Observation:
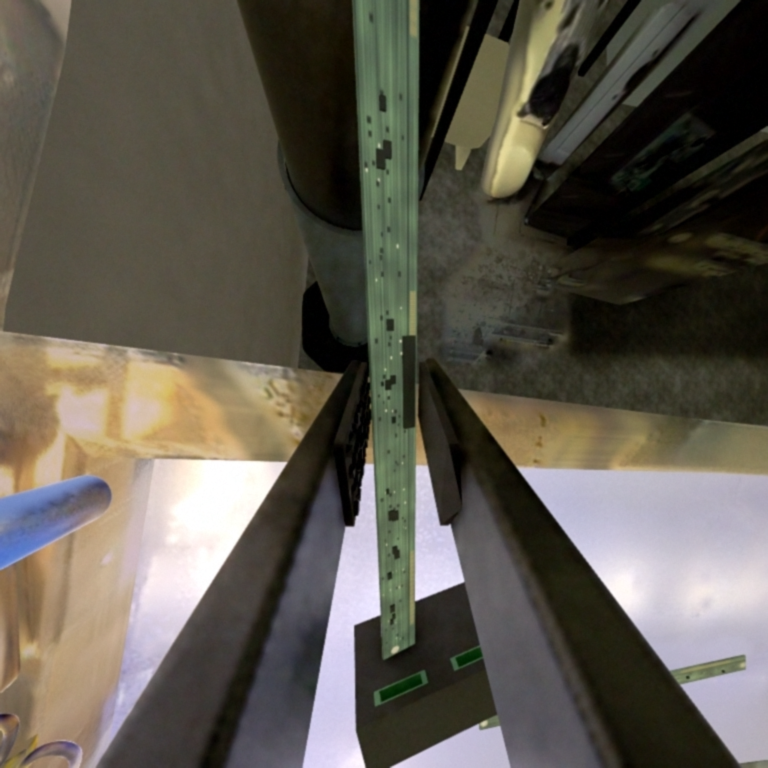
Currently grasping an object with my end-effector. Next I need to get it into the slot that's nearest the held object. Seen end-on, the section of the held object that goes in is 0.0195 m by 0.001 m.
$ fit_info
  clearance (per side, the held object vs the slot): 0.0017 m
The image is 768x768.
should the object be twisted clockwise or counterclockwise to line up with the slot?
clockwise
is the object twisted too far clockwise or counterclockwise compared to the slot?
counterclockwise
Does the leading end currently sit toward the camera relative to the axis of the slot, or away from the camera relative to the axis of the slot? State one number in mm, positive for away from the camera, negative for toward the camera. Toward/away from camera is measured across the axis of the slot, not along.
12.2
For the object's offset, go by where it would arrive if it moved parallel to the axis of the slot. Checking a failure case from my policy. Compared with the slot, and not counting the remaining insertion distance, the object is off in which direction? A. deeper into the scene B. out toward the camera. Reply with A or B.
A
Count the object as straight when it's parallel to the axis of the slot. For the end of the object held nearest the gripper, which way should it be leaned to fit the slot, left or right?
left
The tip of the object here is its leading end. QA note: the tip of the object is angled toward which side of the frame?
Left
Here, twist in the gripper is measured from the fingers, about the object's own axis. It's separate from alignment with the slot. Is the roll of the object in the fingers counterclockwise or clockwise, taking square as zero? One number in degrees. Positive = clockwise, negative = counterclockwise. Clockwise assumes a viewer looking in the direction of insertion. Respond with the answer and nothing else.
-21.3
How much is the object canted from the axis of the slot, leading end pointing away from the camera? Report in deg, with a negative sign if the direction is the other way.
14.9
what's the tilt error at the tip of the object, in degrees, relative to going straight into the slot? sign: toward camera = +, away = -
-14.9°
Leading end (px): (398, 650)
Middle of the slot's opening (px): (400, 687)
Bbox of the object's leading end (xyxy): [382, 641, 414, 660]
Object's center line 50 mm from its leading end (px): (397, 585)
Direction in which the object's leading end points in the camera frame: [0.03, 0.97, 0.25]
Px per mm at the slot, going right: 2.1
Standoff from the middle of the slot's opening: 3.9 mm
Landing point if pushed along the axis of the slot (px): (400, 656)
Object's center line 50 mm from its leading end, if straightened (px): (378, 568)
